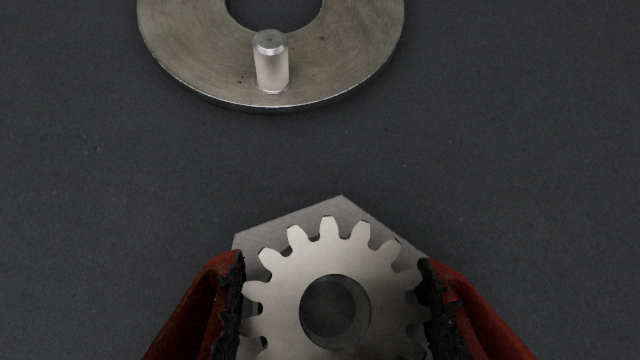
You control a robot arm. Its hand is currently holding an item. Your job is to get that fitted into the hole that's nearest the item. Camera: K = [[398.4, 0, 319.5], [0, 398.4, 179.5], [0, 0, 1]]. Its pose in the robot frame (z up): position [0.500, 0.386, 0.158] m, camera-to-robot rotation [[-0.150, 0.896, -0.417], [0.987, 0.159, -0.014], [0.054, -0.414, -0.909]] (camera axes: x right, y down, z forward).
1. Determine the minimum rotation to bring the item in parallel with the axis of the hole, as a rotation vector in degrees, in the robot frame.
[0, -8, 0]

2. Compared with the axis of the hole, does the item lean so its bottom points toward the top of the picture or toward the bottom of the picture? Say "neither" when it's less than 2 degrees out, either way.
Up

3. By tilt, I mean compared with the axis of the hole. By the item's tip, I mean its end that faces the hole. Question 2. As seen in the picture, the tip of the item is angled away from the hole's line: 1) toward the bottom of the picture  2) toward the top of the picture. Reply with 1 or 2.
2

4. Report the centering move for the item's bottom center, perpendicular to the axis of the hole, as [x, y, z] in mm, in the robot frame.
[-0.5, 0.3, 0.0]

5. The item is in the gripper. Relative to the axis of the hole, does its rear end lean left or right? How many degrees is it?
Left, 1 degree

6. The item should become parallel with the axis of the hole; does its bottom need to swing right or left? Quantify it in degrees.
Left, 1 degree
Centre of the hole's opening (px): [328, 308]
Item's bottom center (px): [328, 308]
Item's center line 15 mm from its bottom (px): [332, 309]
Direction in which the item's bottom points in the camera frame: [-0.04, 0.29, 0.96]

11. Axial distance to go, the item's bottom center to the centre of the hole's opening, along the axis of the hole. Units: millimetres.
Hard to tell when looking along the axis: about 0 to 13 mm. A side view would help.
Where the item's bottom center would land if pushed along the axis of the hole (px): [327, 310]
